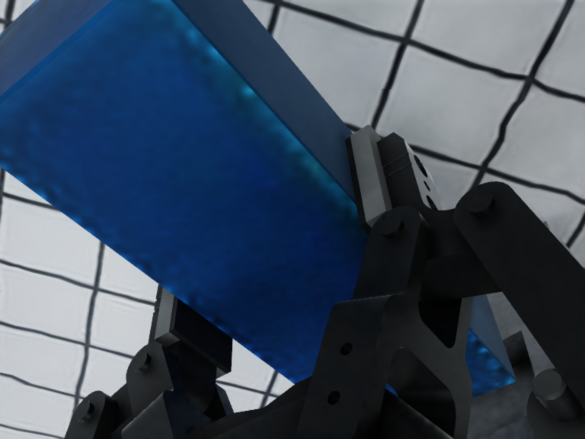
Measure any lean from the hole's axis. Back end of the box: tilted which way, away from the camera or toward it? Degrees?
Toward the camera, 15°
